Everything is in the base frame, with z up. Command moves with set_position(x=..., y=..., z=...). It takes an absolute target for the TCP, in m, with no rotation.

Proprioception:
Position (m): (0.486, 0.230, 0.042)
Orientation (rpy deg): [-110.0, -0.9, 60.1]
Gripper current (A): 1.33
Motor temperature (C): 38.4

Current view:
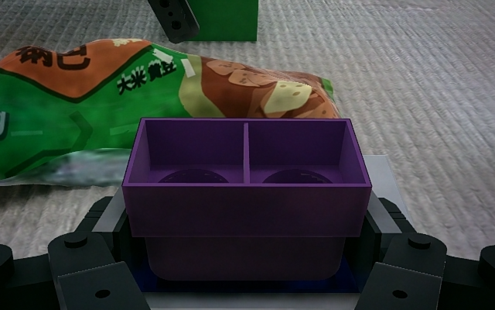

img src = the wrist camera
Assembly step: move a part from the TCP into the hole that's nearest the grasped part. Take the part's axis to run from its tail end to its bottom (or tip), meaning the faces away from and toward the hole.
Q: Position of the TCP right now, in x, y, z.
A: (0.486, 0.230, 0.042)
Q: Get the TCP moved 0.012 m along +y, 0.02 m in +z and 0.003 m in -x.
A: set_position(x=0.483, y=0.242, z=0.062)
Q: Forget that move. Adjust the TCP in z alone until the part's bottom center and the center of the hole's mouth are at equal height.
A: set_position(x=0.486, y=0.230, z=0.041)
